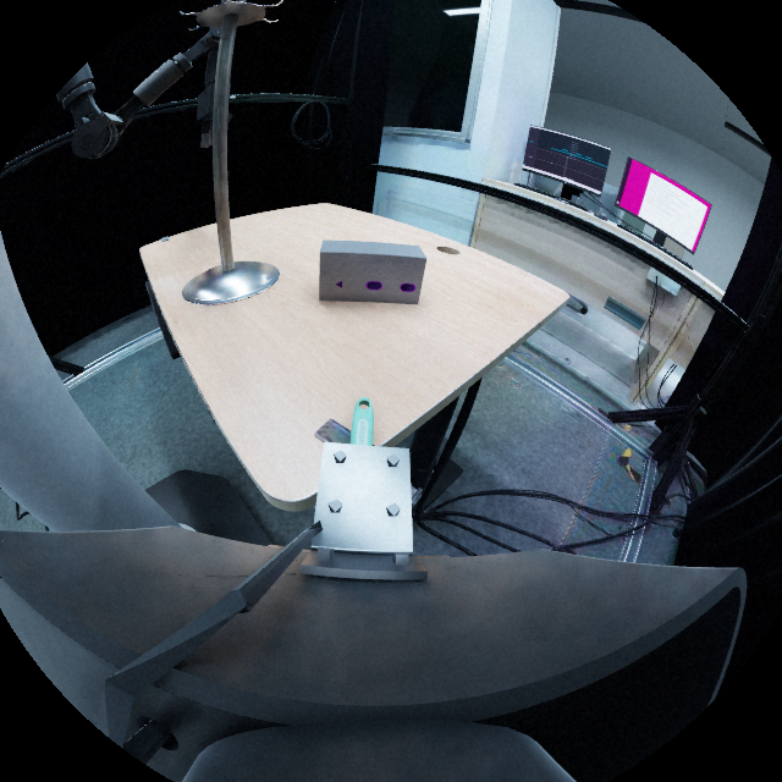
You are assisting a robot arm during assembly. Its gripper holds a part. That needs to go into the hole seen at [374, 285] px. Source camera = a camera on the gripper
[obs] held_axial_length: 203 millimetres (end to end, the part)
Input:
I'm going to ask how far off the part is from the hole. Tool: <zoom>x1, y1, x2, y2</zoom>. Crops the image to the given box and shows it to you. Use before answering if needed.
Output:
<zoom>210, 250, 480, 520</zoom>
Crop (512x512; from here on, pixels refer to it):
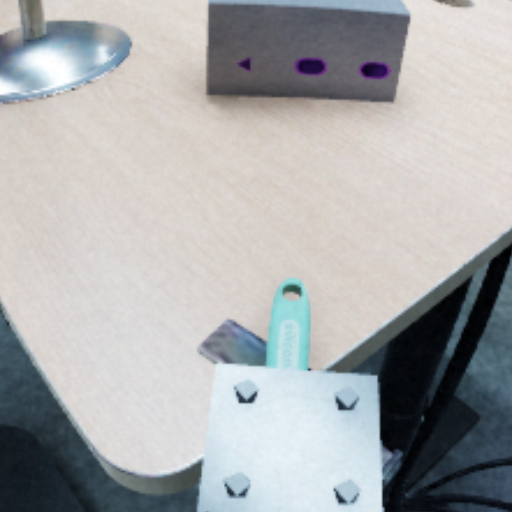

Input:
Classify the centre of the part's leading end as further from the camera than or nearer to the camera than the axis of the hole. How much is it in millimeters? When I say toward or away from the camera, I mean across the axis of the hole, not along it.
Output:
2 mm further

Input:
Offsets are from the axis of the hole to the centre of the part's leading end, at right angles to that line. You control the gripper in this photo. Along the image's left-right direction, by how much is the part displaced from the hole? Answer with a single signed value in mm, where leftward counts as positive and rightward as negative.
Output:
+20 mm

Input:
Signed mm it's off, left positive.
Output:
20 mm

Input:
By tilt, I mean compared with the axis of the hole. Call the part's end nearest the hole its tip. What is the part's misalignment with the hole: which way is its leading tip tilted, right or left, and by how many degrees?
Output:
Right, 7 degrees

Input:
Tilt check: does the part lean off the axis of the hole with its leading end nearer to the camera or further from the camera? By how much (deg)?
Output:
8° nearer

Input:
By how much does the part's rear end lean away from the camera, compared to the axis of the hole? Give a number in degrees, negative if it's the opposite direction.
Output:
8

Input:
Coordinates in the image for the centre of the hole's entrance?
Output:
(311, 66)

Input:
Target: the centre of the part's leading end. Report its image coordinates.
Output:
(293, 279)

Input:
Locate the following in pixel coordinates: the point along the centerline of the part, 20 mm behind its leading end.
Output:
(289, 324)

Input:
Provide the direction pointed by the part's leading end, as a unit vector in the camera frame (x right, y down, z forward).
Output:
[0.01, -0.79, 0.61]

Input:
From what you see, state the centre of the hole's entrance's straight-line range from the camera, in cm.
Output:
36.9 cm

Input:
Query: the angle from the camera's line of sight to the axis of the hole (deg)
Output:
25

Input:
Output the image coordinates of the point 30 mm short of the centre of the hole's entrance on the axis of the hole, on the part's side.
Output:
(314, 88)

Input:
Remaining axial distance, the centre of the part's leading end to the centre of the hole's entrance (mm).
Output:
Unclear from this far: probably 168 to 206 mm. A closer look would help.

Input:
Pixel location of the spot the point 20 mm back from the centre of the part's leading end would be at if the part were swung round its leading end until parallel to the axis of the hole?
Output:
(296, 319)

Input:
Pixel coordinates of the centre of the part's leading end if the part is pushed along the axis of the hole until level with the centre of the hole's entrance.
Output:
(279, 73)
